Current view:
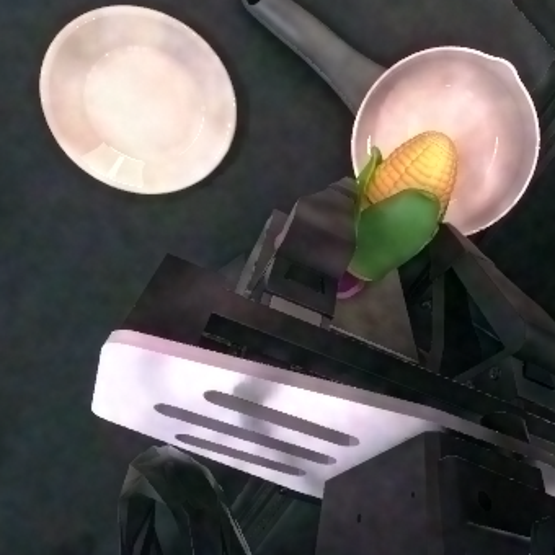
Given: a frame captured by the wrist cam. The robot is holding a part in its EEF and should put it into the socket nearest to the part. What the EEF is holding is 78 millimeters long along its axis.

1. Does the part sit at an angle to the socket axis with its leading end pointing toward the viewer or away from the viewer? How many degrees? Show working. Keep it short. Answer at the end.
If it were straight, the part would be seen about 63° from end-on
It's seen about 61° from end-on
Its rear end leans 63 - 61 = 2° toward the viewer, so its leading end points away from the viewer
Final answer: 2° away

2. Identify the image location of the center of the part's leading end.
(358, 265)

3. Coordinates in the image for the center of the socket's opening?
(321, 261)

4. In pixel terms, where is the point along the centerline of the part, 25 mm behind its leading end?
(383, 229)

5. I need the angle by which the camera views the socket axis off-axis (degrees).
61

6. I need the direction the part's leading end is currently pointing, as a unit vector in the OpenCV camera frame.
[-0.47, 0.76, 0.44]

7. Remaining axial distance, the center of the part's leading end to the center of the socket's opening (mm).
9.0 mm

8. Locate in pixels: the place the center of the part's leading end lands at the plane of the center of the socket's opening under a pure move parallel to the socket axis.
(349, 278)

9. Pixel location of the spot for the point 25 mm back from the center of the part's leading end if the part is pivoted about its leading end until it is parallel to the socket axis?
(383, 228)

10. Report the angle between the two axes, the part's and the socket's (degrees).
2
